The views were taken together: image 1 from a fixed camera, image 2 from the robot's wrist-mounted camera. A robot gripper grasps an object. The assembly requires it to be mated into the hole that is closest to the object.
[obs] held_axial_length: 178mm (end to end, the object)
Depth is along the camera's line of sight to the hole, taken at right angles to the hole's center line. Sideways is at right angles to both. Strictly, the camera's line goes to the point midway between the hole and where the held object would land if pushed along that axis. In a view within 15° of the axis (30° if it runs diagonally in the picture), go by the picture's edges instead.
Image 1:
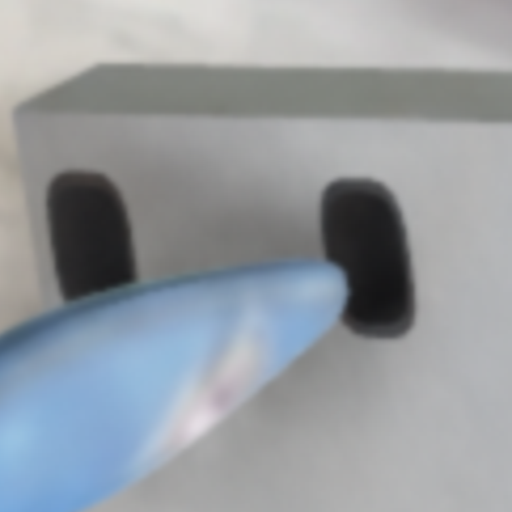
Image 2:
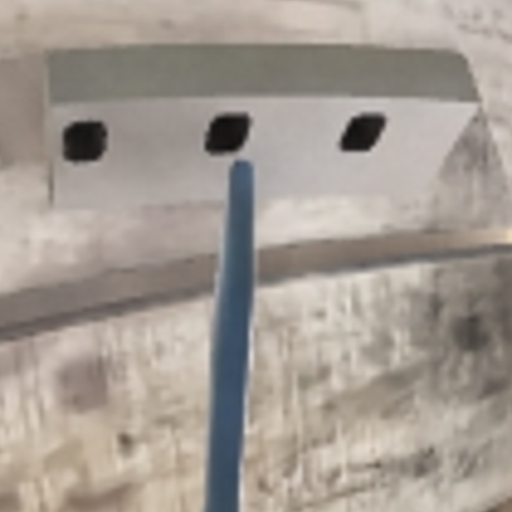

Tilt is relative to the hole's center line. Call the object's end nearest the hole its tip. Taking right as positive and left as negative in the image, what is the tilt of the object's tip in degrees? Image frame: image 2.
12°
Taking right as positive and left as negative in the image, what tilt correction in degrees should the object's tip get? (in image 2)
-12°
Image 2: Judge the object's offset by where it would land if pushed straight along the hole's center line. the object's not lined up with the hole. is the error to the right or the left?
to the right
